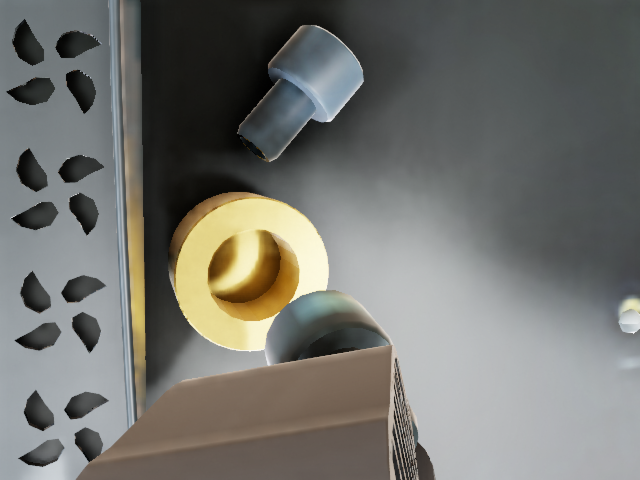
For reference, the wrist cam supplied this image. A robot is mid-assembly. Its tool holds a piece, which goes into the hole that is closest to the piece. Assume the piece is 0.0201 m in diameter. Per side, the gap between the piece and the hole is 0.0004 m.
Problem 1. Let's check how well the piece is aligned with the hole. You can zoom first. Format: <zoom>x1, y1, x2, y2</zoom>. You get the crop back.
<zoom>180, 180, 420, 420</zoom>
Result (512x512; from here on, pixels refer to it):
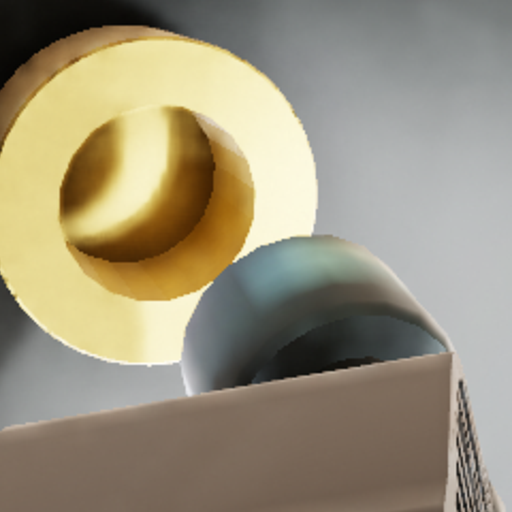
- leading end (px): [293, 338]
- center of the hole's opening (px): [159, 204]
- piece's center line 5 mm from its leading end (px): [311, 366]
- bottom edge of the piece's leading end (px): [285, 440]
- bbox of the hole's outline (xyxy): [58, 105, 255, 301]
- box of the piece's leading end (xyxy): [177, 230, 403, 440]
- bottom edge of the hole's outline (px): [160, 301]
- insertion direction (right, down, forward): [-0.30, -0.13, 0.95]
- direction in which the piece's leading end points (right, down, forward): [-0.31, -0.33, 0.89]
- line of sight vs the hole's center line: 16 deg
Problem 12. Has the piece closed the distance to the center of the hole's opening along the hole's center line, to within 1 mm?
no
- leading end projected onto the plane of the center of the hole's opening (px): [210, 259]
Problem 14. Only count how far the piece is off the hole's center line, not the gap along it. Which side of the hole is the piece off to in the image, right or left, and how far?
Right, 5.5 mm
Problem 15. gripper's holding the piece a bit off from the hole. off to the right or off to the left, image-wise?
to the right
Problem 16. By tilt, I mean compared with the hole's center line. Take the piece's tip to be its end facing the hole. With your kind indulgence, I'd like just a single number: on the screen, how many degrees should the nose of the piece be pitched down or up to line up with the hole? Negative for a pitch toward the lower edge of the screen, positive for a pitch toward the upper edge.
-12°
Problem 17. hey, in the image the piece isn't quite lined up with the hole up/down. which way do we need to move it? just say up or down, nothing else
up
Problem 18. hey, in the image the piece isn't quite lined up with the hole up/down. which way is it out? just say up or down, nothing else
down
